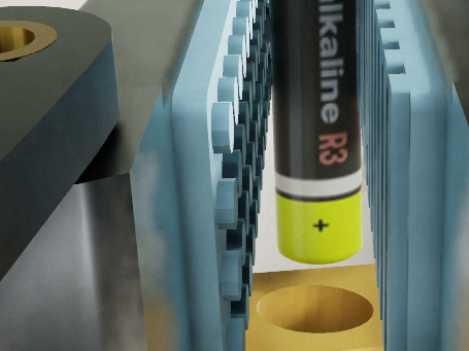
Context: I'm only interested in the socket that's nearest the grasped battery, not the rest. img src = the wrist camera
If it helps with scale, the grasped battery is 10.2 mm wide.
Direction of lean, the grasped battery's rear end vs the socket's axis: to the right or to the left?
Left

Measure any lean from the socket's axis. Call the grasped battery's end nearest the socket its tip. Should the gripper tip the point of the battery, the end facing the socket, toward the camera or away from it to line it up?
Toward the camera

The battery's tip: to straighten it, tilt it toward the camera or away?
Toward, by 2°.

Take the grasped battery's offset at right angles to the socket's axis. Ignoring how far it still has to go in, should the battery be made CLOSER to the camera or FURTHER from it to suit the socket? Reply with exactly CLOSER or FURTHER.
CLOSER

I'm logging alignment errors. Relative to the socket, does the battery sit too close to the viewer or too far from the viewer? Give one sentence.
It sits too far from the viewer.

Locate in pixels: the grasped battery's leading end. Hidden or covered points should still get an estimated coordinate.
(319, 257)

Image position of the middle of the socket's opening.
(315, 307)

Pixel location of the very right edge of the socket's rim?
(373, 309)

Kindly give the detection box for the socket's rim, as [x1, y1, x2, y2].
[256, 285, 373, 333]

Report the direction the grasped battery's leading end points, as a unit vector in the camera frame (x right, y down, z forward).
[0.01, 0.97, 0.24]

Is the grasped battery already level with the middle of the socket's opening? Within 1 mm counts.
No

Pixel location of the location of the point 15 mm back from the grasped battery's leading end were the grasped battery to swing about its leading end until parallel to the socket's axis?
(324, 136)

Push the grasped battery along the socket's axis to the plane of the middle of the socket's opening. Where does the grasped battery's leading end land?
(318, 282)
